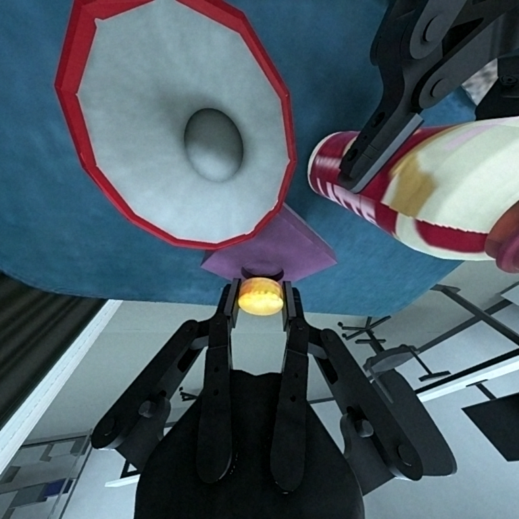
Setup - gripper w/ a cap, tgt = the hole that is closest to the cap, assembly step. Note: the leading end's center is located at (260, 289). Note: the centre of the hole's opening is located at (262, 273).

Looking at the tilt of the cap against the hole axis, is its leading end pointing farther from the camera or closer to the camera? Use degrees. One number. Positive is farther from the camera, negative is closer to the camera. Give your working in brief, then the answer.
Leading end at (260, 289)
10 mm back along its center line: (260, 298)
If it were straight, that would be at (260, 299)
The difference has a component of 0.8 px closer to the camera
At about 0.46 px/mm, that's 0.8 / 0.46 = 1.7 mm
Its back end leans asin(1.7 / 10) = 10° that way, so its leading end points farther from the camera
Final answer: +10
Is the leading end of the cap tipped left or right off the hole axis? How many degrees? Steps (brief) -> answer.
Leading end at (260, 289)
10 mm back along its center line: (260, 298)
If it were straight, that would be at (260, 299)
The difference has a component of 0.1 px right
At about 1.13 px/mm, that's 0.1 / 1.13 = 0.1 mm
Its back end leans asin(0.1 / 10) = 1° that way, so its leading end points left
Final answer: 1° left
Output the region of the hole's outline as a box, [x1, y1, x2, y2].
[240, 260, 284, 283]
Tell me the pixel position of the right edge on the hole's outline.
(284, 275)
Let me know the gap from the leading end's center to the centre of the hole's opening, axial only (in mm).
19.9
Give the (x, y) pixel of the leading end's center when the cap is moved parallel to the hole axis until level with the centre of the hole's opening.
(262, 271)
